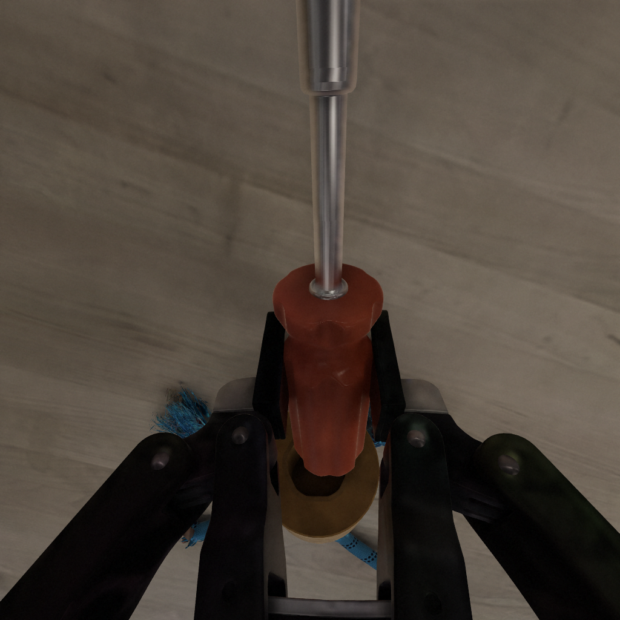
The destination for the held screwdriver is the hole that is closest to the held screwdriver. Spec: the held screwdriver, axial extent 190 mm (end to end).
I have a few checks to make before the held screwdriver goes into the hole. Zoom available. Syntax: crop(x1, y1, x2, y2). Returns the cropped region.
crop(150, 210, 510, 570)
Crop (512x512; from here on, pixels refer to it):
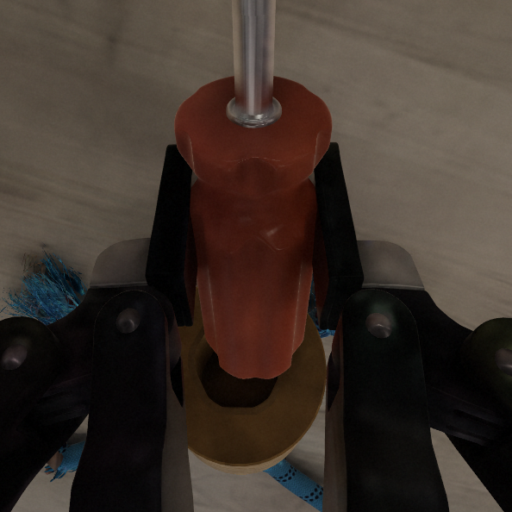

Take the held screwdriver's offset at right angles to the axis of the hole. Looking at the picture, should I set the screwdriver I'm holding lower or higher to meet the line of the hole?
lower

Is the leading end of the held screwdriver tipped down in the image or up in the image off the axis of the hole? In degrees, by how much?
11 degrees down

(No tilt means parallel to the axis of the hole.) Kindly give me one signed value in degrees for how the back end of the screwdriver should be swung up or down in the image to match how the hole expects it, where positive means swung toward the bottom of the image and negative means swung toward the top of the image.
+11°

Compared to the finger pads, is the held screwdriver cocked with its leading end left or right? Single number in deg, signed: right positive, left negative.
-1
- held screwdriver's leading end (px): [254, 336]
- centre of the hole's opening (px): [238, 358]
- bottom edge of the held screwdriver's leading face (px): [256, 381]
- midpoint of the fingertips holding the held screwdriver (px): [252, 167]
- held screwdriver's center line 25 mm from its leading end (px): [254, 290]
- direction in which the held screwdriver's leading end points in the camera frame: [0.04, 0.77, 0.63]

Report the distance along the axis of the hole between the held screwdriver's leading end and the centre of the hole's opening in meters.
Hard to tell when looking along the axis: probably 0.0120 to 0.0310 m. A side view would settle it.
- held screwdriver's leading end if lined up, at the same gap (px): [237, 339]
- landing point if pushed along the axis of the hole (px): [253, 356]
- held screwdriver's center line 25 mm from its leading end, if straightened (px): [255, 308]
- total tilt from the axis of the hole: 11 degrees
